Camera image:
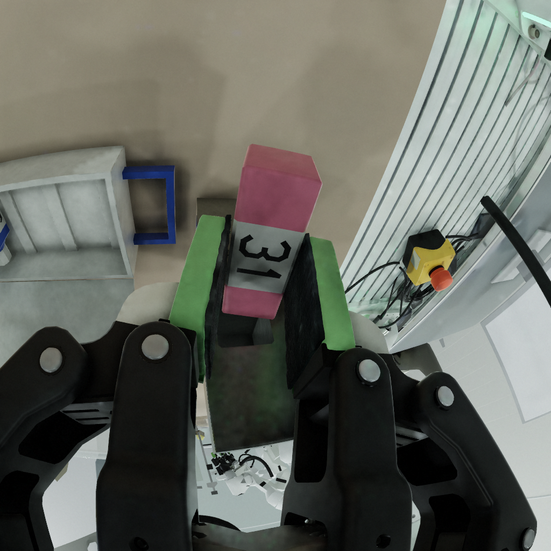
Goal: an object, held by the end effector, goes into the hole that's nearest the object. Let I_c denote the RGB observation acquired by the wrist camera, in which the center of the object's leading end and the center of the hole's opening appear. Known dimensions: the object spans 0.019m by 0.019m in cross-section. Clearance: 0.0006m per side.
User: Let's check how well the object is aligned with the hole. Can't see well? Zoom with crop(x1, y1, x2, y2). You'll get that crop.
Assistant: crop(110, 120, 380, 390)
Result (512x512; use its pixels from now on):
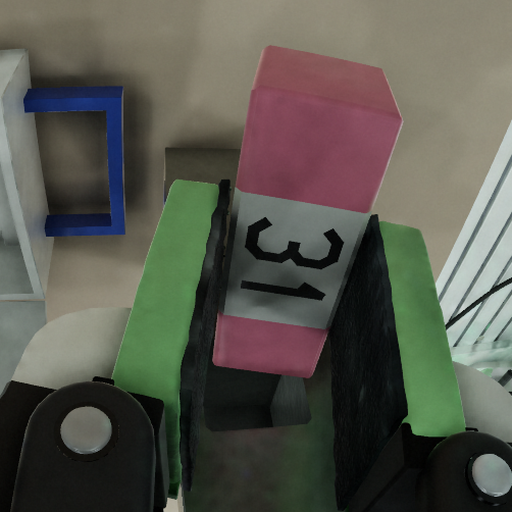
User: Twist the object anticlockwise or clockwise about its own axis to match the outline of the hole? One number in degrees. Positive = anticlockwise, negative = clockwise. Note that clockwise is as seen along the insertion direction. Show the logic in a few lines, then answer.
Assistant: Across its leading end, its midline runs from (217, 330) to (311, 343)
Matched to the hole, that would run from (217, 338) to (310, 335)
So it's rolled about 13° clockwise
=> +13
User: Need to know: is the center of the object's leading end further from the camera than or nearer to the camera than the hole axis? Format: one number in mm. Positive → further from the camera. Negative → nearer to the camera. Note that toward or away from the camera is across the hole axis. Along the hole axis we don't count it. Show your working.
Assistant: Leading end at (264, 337), hole at (252, 380)
Gap along the axis ≈ 2.9 mm
Pushed straight in, it lands at (262, 345)
Its miss has a component of 37.0 px further from the camera
Scale that way ≈ 4.27 px/mm
Offset = 37.0 / 4.27 = 8.7 mm
=> +8.7
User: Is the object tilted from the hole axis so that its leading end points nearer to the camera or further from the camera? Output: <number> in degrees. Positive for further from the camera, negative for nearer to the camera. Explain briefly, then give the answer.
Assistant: If it were straight, the object would be seen about 35° from end-on
It's seen about 41° from end-on
Its back end leans 41 - 35 = 6° further from the camera, so its leading end points nearer to the camera
=> -6
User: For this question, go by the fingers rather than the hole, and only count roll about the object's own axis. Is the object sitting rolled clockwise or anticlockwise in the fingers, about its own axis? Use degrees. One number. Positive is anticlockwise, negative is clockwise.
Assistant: 0
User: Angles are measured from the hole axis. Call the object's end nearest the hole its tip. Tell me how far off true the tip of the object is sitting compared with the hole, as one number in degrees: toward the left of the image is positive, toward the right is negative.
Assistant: -2°
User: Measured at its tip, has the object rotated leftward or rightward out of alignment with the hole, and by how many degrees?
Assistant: Rightward, 2°
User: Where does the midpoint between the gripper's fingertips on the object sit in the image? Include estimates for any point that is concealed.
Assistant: (287, 245)
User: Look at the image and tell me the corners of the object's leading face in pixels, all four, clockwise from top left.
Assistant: (222, 296), (311, 309), (311, 381), (211, 368)
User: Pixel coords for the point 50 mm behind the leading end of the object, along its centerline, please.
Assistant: (321, 100)
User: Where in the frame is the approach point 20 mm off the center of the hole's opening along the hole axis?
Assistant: (268, 321)
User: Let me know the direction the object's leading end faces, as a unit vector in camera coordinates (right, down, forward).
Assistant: [-0.22, 0.70, 0.68]
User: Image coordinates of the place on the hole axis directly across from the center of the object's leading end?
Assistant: (254, 373)
